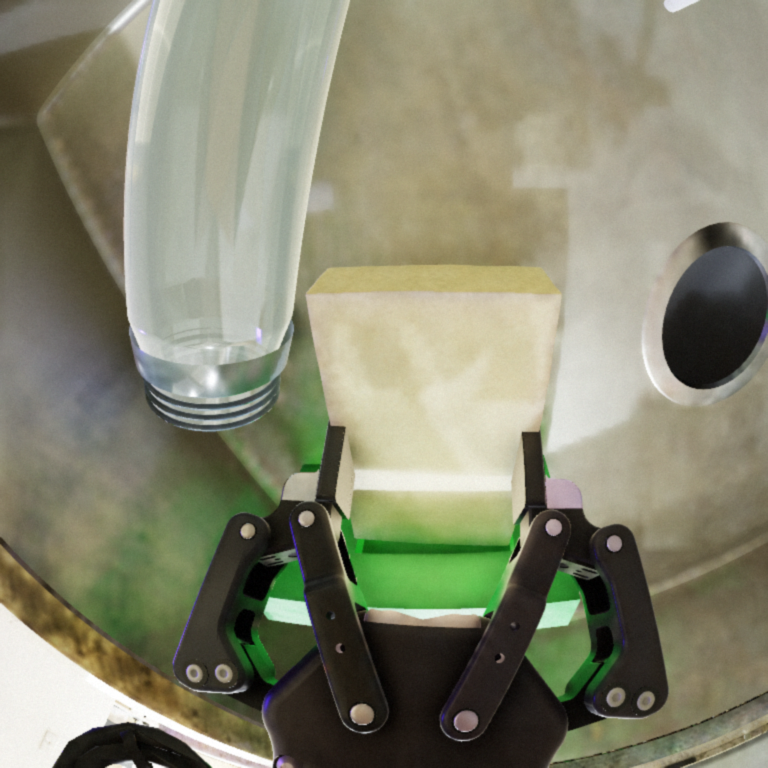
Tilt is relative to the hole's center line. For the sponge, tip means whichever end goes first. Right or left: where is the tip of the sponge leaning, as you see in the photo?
left

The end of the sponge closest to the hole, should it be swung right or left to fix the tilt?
It should be swung right.

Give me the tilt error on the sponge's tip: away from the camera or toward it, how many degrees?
Away from the camera, 3.9°
